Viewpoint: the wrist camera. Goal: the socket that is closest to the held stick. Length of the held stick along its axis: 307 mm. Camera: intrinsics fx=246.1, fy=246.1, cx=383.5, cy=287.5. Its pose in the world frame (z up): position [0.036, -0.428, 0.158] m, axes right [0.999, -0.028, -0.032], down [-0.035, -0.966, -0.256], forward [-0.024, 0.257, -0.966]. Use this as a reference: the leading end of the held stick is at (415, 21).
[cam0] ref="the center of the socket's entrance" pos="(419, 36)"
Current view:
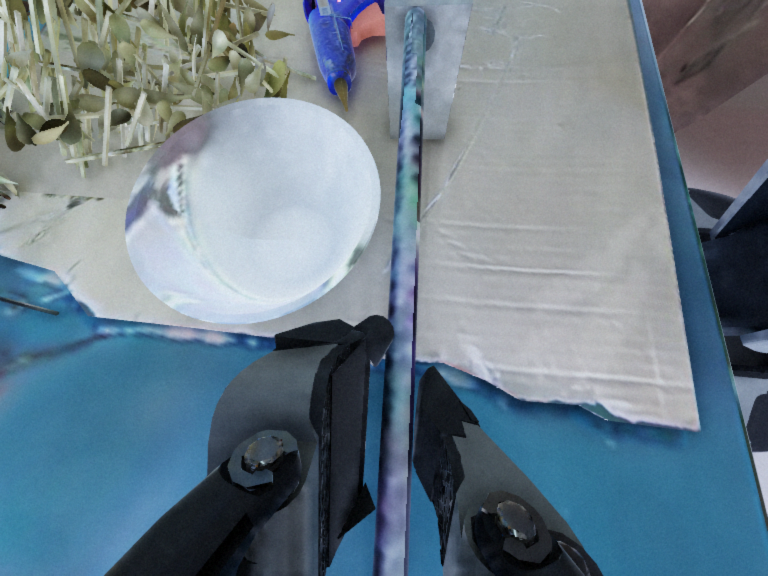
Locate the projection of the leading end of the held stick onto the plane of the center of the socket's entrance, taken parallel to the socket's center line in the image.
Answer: (416, 16)
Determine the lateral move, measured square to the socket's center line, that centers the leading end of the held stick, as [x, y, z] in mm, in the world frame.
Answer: [2.6, -0.3, -7.5]
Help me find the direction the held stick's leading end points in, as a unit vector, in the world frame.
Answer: [0.09, 0.99, 0.07]
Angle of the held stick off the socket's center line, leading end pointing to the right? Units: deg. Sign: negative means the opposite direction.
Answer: -1
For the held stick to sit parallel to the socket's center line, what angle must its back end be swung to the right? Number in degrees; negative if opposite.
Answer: -1
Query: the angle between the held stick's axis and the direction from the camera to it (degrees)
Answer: 32 deg
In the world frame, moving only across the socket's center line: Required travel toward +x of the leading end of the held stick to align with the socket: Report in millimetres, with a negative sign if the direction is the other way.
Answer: 2.6
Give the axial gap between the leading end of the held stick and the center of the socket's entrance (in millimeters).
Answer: 3.0 mm
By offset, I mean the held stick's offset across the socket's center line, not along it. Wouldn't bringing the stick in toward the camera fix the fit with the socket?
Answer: No
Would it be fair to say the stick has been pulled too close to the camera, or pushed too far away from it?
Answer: pulled
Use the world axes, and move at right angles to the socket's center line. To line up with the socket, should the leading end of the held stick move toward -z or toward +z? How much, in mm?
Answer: -z, 7.5 mm
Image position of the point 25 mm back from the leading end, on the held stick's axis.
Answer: (413, 64)
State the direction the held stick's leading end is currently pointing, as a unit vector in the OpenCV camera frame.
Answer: [0.06, -0.98, 0.18]
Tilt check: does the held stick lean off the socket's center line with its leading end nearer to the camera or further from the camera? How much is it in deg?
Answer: nearer, 4 deg
